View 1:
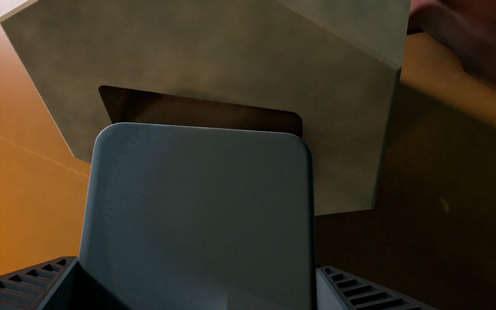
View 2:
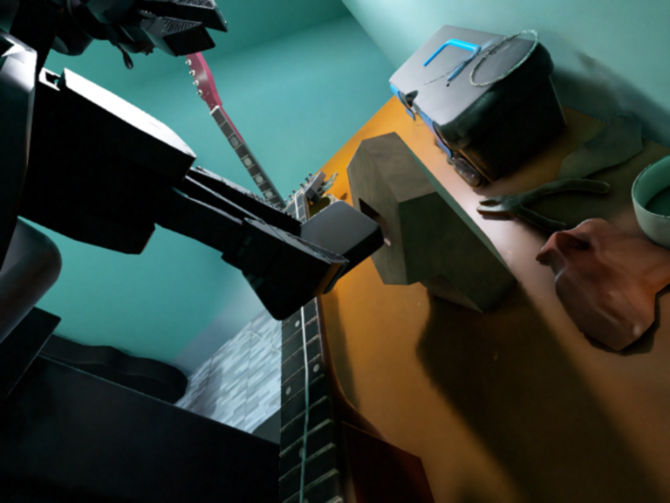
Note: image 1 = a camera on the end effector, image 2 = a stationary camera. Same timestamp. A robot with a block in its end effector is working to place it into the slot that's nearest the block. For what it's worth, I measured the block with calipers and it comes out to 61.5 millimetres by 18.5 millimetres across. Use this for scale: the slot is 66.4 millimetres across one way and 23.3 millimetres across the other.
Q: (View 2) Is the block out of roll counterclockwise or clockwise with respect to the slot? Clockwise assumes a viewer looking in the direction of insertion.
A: Clockwise

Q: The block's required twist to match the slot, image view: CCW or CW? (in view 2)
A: CCW

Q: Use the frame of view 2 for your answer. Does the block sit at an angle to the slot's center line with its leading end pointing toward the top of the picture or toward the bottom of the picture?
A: Up

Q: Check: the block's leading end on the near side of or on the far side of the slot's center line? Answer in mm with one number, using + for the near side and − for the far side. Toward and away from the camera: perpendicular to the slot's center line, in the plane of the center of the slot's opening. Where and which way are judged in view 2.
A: 8.4

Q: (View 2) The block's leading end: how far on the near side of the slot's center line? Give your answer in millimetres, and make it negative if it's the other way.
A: 8.4

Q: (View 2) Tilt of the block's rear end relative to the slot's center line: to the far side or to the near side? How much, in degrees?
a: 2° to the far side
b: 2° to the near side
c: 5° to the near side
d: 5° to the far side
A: c

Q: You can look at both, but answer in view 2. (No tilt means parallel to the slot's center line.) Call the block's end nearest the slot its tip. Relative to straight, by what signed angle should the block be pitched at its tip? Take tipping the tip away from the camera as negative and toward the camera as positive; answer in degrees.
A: +5°
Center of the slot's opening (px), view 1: [200, 122]
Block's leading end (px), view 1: [205, 137]
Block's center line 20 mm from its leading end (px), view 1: [202, 202]
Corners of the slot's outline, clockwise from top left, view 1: [95, 83], [302, 113], [302, 160], [115, 130]
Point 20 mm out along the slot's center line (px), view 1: [179, 173]
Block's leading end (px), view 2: [363, 218]
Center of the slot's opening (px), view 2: [373, 219]
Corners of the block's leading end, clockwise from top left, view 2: [341, 198], [381, 224], [386, 240], [347, 213]
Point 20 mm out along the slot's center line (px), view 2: [351, 226]
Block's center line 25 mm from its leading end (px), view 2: [339, 235]
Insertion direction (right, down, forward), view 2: [0.94, -0.29, 0.16]
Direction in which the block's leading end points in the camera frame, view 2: [0.79, -0.58, 0.22]
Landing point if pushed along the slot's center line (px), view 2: [374, 215]
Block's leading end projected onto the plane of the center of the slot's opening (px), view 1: [215, 111]
